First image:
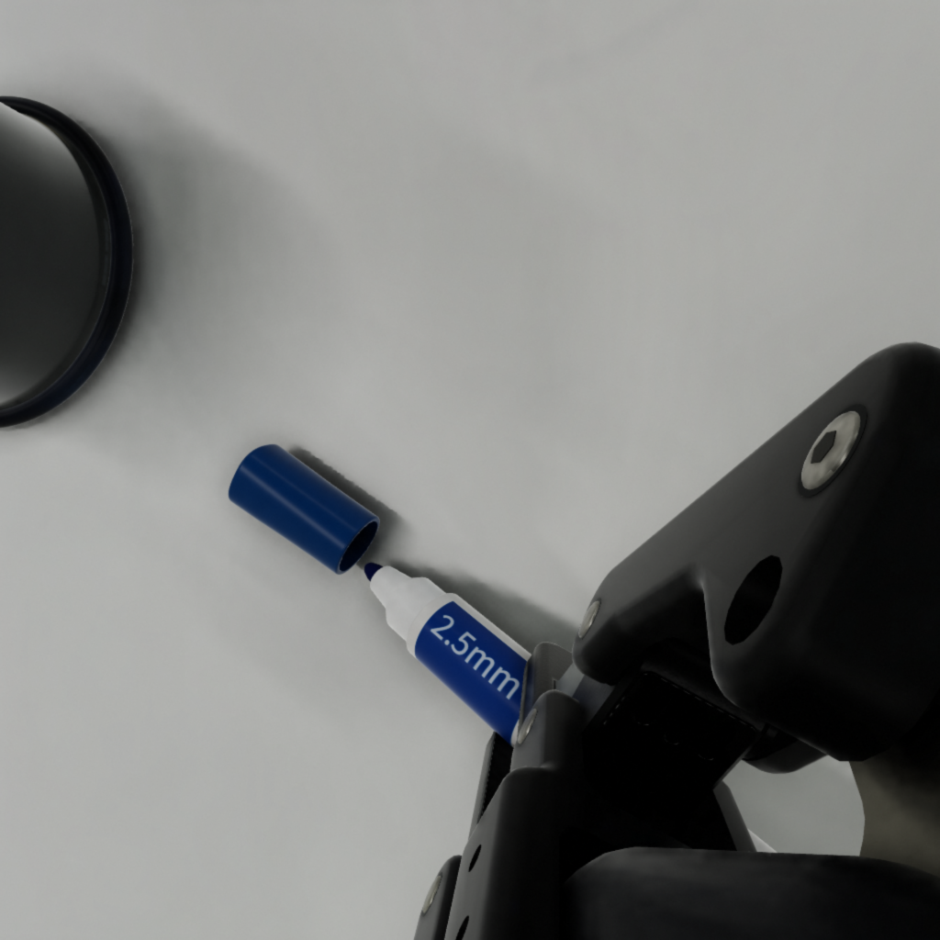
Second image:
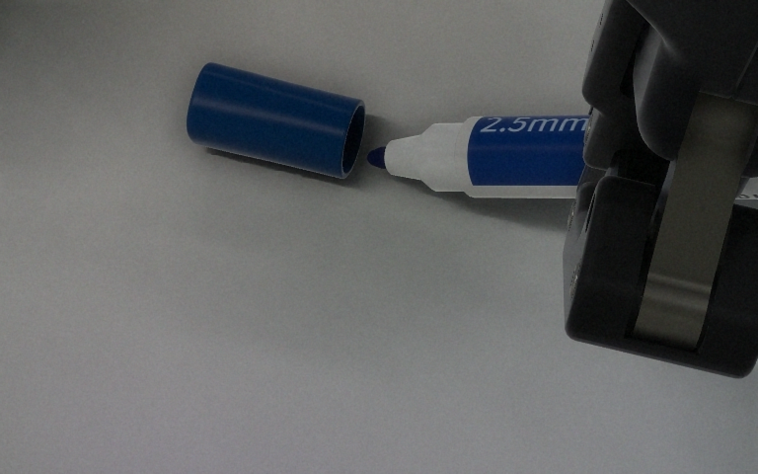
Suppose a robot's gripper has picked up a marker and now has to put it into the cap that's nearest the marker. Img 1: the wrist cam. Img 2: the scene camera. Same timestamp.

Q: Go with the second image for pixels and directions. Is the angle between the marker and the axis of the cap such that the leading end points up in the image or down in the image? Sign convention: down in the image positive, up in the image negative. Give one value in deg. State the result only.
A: +12
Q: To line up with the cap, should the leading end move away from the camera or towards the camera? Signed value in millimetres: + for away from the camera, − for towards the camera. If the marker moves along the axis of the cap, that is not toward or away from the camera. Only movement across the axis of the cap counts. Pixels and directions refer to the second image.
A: +0.6
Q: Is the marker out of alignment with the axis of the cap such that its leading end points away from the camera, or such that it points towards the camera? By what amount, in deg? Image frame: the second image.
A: away, 21°
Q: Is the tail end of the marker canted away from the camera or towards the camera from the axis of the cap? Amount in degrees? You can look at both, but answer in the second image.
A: towards, 21°
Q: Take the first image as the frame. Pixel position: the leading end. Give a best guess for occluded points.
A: x=366, y=565
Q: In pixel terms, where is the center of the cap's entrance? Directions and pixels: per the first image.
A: x=358, y=546
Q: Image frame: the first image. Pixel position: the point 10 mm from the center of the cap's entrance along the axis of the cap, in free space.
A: x=393, y=570
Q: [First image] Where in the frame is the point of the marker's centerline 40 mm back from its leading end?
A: x=486, y=669
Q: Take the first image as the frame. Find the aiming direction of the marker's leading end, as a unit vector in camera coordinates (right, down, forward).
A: [-0.69, -0.44, 0.58]
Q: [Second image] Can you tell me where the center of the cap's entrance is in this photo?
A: x=353, y=139
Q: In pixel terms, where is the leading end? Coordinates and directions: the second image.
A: x=367, y=157
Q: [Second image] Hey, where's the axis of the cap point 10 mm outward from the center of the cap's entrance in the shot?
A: x=401, y=151
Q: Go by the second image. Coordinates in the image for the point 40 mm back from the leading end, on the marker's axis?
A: x=547, y=156
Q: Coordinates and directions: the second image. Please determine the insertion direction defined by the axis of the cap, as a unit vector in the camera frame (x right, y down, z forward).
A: [-0.95, -0.24, 0.19]
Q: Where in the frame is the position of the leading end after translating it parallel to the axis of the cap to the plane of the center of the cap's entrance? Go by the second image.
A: x=349, y=153
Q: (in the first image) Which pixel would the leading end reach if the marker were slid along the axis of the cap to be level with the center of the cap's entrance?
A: x=353, y=556
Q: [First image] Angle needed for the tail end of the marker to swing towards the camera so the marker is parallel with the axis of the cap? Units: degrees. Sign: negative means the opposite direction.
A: -23
